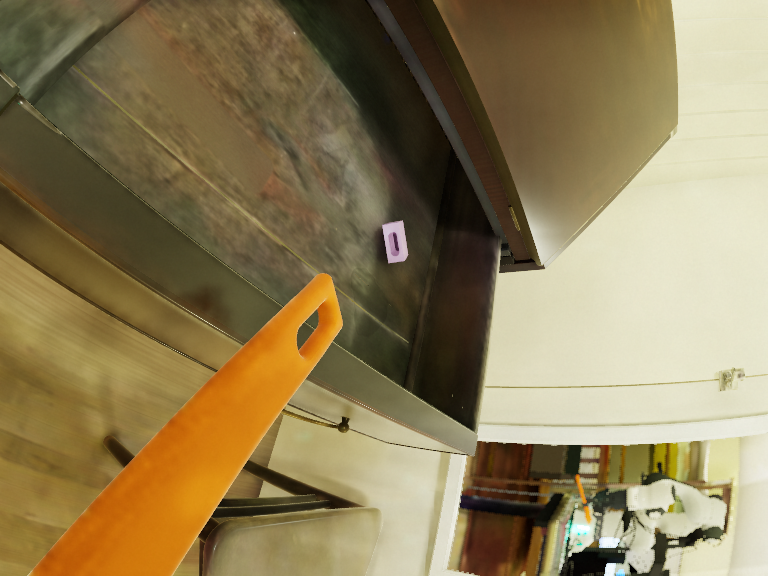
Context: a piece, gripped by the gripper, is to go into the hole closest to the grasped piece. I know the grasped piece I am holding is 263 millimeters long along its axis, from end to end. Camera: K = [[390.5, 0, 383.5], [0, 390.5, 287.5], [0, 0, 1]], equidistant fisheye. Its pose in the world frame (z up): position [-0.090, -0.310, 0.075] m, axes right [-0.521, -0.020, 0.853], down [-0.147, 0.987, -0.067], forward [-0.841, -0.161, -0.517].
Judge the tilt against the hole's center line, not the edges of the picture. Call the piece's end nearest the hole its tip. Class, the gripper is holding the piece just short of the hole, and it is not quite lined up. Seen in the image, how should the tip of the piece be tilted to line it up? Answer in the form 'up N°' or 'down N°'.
down 10°

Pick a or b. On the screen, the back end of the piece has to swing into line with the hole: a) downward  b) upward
b

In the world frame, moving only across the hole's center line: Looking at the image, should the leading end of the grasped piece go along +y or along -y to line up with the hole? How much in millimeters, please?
1.1 mm +y

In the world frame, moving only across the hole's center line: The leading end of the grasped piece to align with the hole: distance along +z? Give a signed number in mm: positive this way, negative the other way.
-1.1

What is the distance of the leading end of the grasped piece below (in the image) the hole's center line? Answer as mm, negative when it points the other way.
-1.2

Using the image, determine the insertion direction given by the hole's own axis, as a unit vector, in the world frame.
[-0.85, -0.36, -0.38]

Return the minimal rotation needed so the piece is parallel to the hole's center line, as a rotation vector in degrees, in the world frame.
[5, -4, -8]

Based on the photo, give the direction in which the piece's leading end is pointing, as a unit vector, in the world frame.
[-0.82, -0.51, -0.27]

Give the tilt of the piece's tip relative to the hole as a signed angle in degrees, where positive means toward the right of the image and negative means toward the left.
+4°

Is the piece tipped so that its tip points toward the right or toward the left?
Its tip points toward the right.
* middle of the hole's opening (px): x=393, y=244
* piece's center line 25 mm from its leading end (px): x=303, y=333
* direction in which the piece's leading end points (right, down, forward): [0.20, -0.36, 0.91]
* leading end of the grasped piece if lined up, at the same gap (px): x=328, y=303
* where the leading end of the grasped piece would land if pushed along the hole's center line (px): x=394, y=242
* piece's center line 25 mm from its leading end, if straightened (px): x=308, y=320
